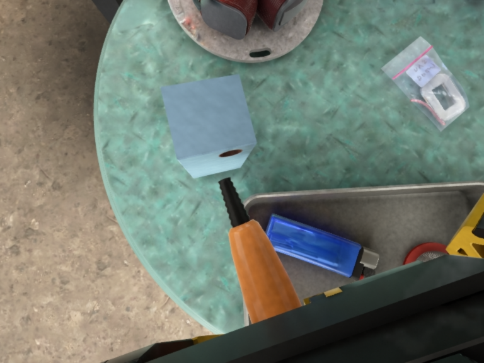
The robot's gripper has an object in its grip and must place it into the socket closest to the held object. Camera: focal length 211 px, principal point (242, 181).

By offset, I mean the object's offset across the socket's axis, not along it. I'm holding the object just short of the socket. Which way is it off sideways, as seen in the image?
Left.

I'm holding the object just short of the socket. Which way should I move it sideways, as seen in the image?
Right.

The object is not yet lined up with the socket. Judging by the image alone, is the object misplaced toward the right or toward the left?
Toward the left

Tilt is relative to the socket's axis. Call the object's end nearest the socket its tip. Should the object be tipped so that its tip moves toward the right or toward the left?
Its tip should move toward the right.

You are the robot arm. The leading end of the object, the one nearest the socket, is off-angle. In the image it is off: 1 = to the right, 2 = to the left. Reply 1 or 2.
2

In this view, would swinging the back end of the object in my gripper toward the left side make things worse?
No

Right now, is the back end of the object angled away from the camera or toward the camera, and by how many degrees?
Toward the camera, 5 degrees

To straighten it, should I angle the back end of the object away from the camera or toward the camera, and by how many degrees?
Away from the camera, 5 degrees
